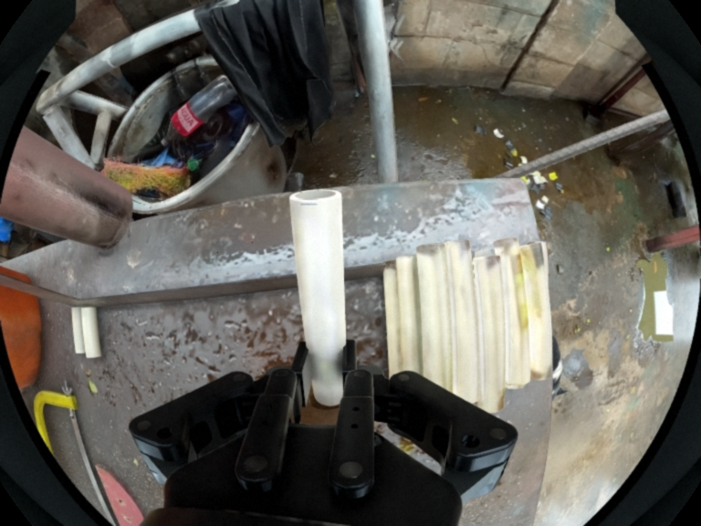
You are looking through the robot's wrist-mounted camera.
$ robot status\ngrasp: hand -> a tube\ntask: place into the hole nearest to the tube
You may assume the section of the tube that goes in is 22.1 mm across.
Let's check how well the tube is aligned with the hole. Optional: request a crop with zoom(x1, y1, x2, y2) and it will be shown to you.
zoom(220, 240, 400, 420)
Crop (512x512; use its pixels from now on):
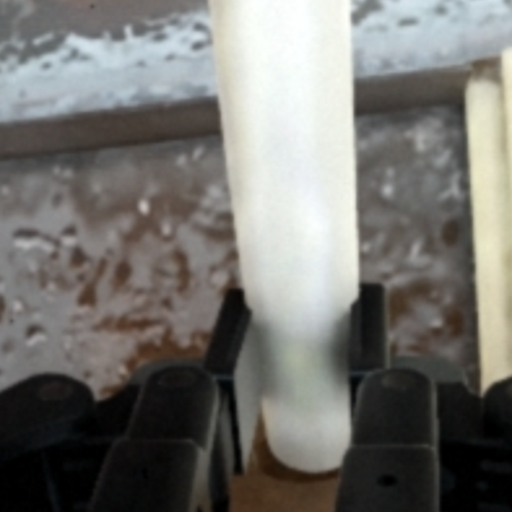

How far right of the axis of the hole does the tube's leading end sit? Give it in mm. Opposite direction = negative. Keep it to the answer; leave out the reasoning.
+1.9

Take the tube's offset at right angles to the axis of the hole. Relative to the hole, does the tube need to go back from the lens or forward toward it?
Back from the lens, 5.4 mm.

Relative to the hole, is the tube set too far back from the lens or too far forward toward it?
Too far forward toward the lens, 5.4 mm.

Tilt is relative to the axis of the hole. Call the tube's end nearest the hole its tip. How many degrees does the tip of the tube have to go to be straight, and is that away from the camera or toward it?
22°, toward the camera

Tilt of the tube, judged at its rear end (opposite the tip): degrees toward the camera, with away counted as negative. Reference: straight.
22°
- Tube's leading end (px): (315, 435)
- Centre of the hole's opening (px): (309, 452)
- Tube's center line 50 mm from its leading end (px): (300, 274)
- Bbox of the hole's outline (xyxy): [253, 425, 365, 482]
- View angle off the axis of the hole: 59°
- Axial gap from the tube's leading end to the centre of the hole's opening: 7.8 mm
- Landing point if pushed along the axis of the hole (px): (318, 463)
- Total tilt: 22°
